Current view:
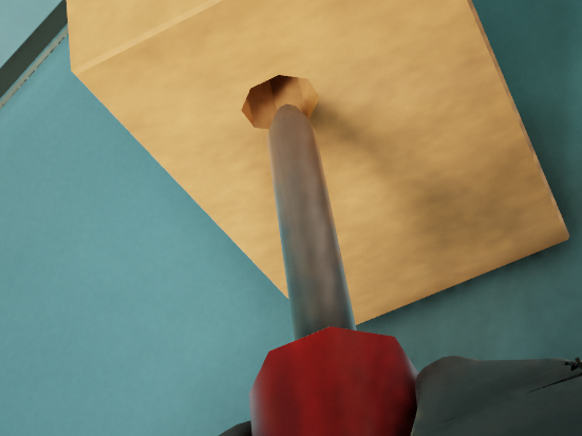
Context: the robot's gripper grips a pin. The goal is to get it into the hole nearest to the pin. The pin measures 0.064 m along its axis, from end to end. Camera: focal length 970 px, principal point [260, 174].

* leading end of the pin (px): [287, 112]
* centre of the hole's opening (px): [280, 103]
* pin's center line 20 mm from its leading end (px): [307, 232]
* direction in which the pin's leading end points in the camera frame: [-0.08, -0.63, 0.77]
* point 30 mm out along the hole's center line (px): [339, 328]
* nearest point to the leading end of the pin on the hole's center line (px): [283, 113]
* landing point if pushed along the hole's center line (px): [284, 103]

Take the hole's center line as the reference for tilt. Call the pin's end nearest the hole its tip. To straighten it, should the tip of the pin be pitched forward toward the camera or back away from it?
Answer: The tip should be pitched forward toward the camera.

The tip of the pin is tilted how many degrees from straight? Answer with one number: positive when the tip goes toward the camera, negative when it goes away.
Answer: -11°

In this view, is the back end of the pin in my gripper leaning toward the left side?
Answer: Yes

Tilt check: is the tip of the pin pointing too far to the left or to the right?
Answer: right
